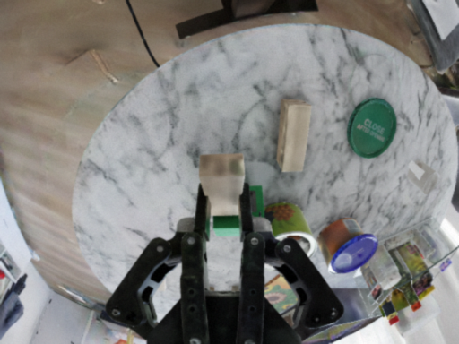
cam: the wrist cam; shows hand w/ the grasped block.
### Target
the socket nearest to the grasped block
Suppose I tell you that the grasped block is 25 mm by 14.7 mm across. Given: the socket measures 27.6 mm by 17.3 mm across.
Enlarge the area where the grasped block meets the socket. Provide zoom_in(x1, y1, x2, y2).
zoom_in(190, 140, 290, 240)
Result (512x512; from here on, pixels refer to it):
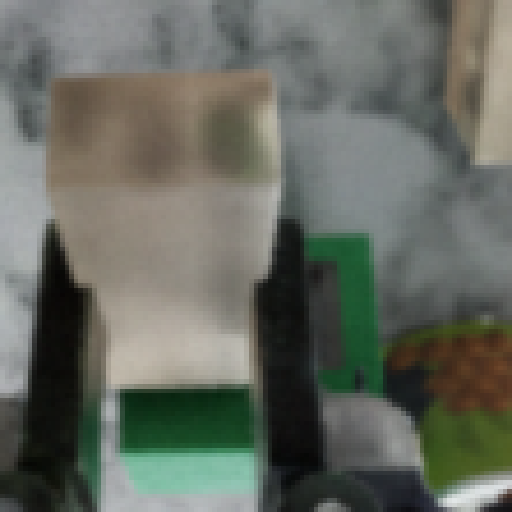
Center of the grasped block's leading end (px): (178, 347)
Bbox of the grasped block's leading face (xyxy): [106, 306, 252, 389]
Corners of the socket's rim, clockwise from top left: (169, 271), (323, 267), (329, 360), (170, 364)
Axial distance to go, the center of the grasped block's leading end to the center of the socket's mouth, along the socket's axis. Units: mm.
Unclear from this far: about 0 to 10 mm. A closer look would help.
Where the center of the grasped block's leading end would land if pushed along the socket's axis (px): (178, 349)
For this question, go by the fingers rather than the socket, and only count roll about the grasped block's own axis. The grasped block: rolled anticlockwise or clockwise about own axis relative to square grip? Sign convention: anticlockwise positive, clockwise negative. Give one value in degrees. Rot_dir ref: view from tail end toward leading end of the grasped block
+1
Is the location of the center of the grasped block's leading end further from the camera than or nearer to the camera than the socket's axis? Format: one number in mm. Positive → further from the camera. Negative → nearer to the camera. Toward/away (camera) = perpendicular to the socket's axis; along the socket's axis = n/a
-7
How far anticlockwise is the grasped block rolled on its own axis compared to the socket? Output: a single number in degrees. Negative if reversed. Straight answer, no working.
+1
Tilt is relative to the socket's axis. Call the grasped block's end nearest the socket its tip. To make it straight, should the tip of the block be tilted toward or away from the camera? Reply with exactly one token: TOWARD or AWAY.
AWAY
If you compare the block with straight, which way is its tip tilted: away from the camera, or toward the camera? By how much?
Toward the camera, 3 degrees
